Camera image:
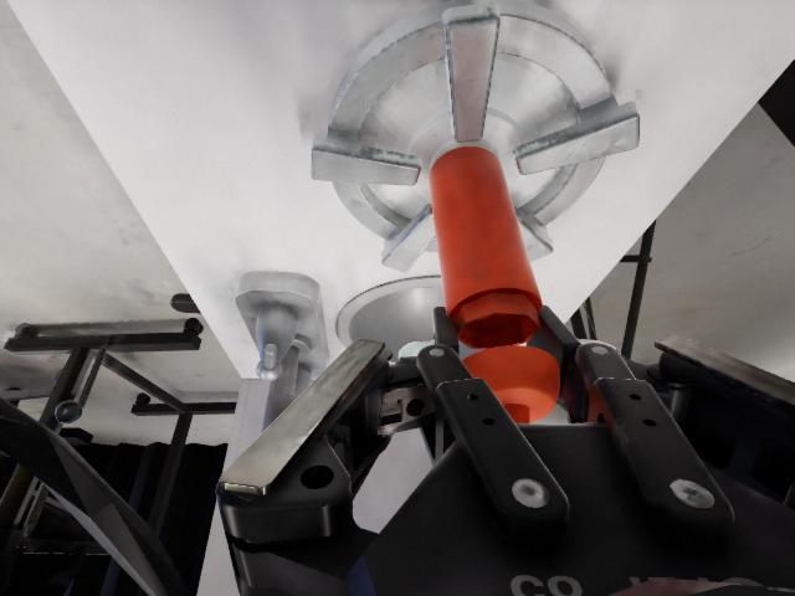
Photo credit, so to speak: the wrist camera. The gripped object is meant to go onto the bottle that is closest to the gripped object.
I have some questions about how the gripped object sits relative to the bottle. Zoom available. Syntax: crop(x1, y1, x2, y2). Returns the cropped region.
crop(430, 290, 600, 460)
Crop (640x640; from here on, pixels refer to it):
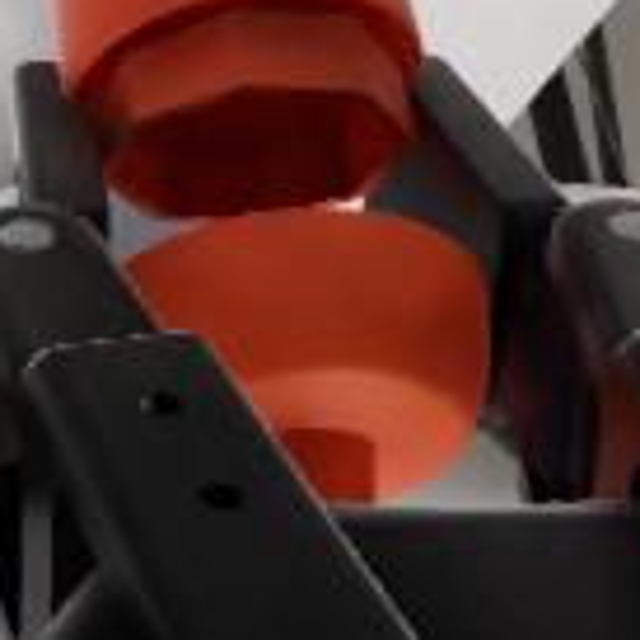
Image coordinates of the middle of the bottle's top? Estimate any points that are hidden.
(254, 161)
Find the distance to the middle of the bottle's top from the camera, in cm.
15.3 cm
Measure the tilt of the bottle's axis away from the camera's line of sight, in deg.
63.2°
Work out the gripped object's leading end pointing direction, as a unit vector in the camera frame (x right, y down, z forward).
[0.02, -0.77, 0.64]
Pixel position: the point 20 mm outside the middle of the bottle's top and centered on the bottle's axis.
(285, 364)
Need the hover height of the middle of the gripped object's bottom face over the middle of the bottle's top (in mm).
15.6 mm
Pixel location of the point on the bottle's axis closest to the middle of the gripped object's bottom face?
(278, 316)
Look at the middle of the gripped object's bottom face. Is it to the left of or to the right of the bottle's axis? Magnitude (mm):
0.0 mm
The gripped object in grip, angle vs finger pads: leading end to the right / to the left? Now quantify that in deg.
Right, 0.6°
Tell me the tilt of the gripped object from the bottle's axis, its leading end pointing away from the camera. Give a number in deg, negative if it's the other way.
+7.5
